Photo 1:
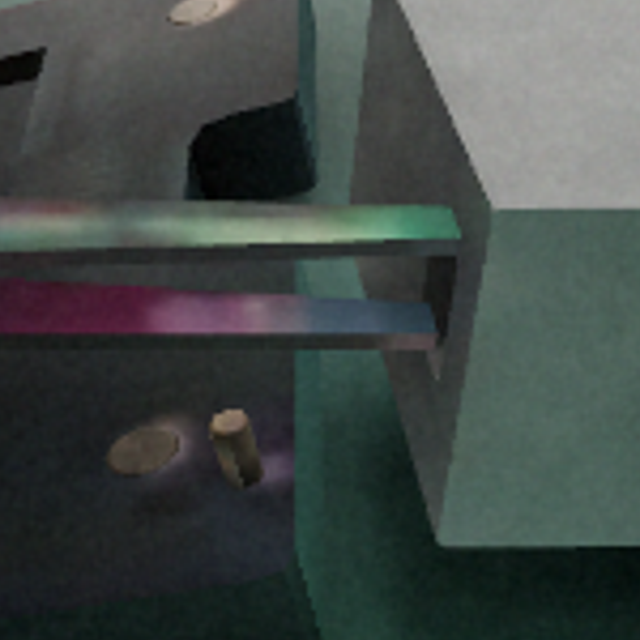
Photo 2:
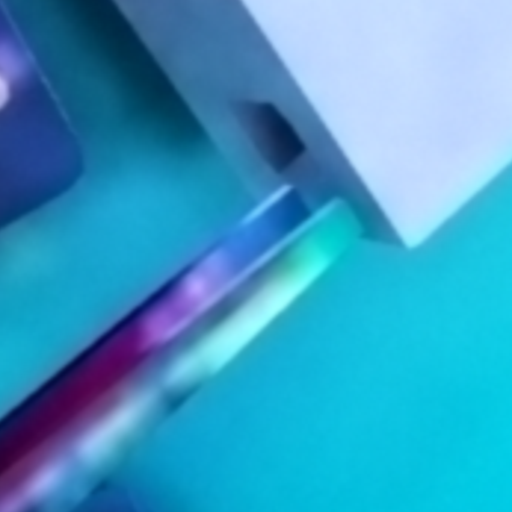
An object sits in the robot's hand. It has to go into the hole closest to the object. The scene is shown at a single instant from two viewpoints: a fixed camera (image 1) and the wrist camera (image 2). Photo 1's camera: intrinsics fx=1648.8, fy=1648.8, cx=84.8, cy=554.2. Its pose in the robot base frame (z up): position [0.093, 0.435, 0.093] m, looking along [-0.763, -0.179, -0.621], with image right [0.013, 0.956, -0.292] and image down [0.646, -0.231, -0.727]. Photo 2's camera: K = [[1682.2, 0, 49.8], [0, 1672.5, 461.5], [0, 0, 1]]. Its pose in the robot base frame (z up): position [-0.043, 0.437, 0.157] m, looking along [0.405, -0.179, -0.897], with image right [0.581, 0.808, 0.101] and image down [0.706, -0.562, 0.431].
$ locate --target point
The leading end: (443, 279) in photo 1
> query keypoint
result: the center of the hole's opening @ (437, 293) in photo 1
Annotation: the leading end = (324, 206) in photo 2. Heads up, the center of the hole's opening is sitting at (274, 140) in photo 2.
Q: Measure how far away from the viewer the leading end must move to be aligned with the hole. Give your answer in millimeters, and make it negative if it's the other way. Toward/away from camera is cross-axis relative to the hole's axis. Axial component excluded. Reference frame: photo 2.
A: 2

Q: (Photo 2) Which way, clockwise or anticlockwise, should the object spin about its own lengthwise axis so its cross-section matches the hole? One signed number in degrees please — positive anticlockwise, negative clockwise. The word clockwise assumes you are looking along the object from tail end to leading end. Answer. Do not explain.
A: 6

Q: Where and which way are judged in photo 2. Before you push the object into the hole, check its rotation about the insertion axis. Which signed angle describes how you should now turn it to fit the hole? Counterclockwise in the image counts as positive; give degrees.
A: +6°
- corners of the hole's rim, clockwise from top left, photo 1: (436, 197), (459, 254), (437, 388), (417, 328)
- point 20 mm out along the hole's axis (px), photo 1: (126, 295)
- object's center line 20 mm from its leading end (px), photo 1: (112, 276)
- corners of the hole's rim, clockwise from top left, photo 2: (222, 99), (276, 103), (330, 182), (273, 173)
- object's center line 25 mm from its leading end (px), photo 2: (82, 425)
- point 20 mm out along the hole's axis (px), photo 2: (81, 309)
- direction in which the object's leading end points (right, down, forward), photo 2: [0.73, -0.67, 0.11]
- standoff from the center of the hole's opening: 1 mm
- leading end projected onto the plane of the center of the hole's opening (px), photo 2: (335, 196)
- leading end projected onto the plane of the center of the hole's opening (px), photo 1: (461, 279)

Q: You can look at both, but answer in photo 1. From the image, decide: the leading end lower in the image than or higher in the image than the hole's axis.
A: higher

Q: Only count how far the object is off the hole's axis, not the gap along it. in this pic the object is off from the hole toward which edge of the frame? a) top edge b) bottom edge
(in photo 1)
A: a
